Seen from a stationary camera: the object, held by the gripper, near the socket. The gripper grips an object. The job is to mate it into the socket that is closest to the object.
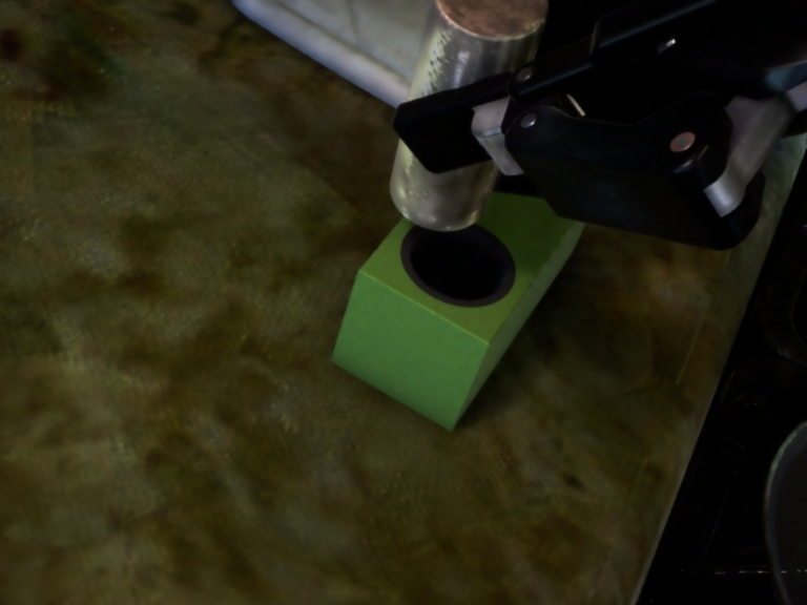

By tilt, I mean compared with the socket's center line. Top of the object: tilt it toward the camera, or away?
Away

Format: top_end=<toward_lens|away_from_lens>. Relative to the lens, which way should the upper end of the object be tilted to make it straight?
top_end=away_from_lens

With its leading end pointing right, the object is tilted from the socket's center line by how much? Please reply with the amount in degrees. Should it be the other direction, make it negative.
3

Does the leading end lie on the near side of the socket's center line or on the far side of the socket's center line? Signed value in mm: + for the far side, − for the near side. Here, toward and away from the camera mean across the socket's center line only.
1.3

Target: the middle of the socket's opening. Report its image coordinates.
(458, 261)

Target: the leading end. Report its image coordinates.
(438, 192)

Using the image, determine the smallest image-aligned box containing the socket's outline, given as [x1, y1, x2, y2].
[409, 224, 506, 300]

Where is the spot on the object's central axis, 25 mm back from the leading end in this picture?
(453, 137)

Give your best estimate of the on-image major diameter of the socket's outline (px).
100

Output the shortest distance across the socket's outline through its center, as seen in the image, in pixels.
71

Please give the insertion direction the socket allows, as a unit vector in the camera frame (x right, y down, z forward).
[-0.22, 0.64, 0.74]

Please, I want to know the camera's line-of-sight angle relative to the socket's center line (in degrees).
45

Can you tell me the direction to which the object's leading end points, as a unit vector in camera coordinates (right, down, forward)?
[-0.15, 0.56, 0.82]

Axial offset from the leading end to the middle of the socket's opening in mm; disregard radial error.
23.0 mm

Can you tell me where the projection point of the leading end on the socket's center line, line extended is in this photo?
(478, 210)

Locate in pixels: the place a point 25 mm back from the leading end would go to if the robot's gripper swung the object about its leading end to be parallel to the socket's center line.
(460, 130)

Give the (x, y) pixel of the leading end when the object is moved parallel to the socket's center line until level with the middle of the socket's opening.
(420, 244)
